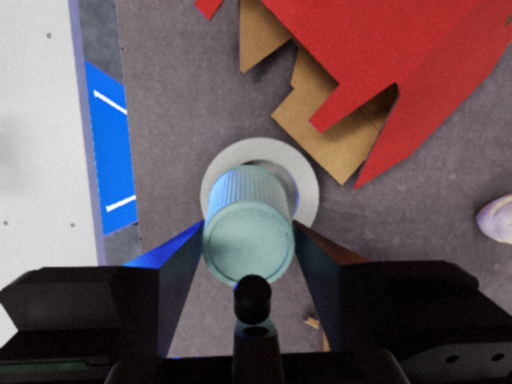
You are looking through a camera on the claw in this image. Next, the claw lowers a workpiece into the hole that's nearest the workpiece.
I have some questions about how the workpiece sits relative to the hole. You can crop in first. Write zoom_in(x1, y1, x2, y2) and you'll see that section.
zoom_in(160, 110, 320, 270)
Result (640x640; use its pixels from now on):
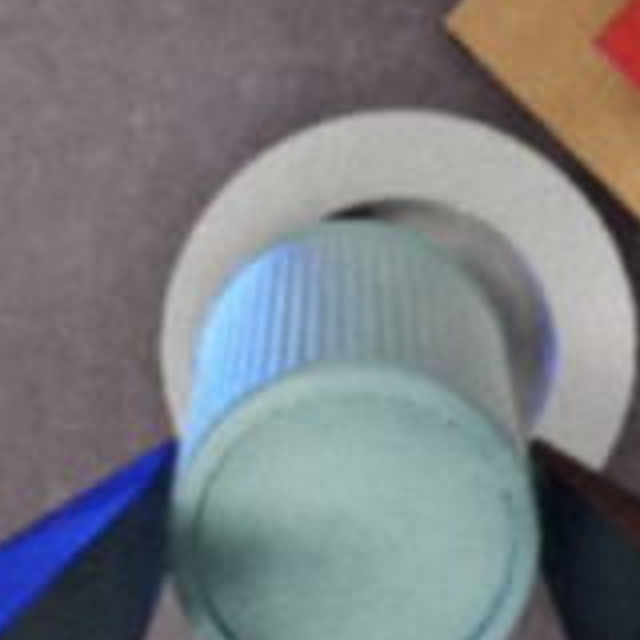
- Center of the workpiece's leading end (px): (352, 376)
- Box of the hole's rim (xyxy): [245, 196, 555, 504]
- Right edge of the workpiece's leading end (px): (506, 375)
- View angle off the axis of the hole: 9°
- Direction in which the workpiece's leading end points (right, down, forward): [-0.04, -0.18, 0.98]
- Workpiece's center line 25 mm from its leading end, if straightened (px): (352, 394)
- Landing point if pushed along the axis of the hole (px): (352, 373)

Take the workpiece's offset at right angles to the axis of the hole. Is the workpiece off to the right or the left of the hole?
It's off to the left.

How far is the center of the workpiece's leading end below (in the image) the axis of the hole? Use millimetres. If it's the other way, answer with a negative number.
5.4

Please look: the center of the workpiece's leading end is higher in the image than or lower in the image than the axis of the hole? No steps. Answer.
Lower

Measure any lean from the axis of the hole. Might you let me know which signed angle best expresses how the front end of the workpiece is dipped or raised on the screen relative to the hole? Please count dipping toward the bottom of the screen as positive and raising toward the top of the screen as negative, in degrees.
-4°

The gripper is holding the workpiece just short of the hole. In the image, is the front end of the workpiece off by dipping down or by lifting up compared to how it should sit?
up
